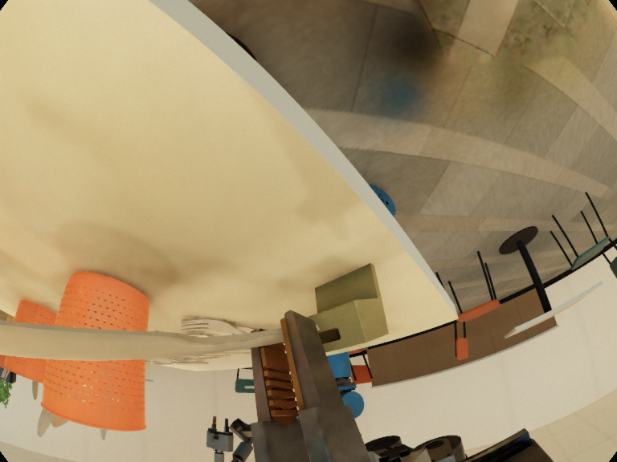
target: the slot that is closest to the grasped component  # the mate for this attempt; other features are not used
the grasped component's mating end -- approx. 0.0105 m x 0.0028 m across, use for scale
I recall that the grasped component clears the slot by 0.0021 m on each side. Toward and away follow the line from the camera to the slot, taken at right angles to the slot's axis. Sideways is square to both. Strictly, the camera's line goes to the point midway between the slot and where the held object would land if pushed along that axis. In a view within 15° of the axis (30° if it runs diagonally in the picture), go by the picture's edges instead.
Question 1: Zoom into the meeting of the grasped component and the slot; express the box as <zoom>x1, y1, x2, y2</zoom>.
<zoom>270, 260, 370, 360</zoom>
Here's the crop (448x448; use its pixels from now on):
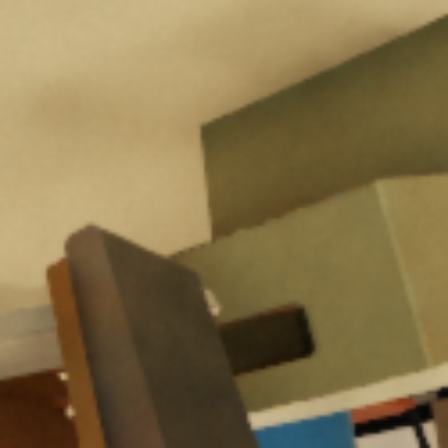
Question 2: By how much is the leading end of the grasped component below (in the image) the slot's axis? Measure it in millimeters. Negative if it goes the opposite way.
-5.2
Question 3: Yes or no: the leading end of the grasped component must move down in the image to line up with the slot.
Yes
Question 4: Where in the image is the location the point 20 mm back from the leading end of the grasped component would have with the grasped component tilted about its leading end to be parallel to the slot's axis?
(87,326)
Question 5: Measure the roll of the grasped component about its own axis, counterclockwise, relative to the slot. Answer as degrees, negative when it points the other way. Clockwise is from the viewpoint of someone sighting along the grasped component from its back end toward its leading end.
18
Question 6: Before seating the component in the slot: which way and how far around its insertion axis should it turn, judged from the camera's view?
clockwise 18°
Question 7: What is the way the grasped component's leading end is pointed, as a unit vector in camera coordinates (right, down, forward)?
[0.47, 0.24, 0.85]
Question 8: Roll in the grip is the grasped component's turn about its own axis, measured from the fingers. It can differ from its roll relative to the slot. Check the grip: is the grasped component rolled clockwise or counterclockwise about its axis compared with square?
Counterclockwise
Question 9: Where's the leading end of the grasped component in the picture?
(206,308)
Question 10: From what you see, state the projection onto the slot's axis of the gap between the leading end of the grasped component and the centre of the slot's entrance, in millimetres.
9.1 mm
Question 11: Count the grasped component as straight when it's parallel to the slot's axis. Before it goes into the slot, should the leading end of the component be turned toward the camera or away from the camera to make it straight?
toward
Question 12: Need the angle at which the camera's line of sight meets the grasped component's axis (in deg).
27 degrees
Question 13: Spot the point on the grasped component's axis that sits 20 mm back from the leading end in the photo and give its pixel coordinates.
(119,325)
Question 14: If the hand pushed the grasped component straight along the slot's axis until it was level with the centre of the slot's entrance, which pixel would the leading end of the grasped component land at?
(252,300)
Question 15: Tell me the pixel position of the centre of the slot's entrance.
(261,340)
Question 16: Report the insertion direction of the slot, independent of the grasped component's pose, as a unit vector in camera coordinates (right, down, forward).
[0.64, 0.18, 0.75]
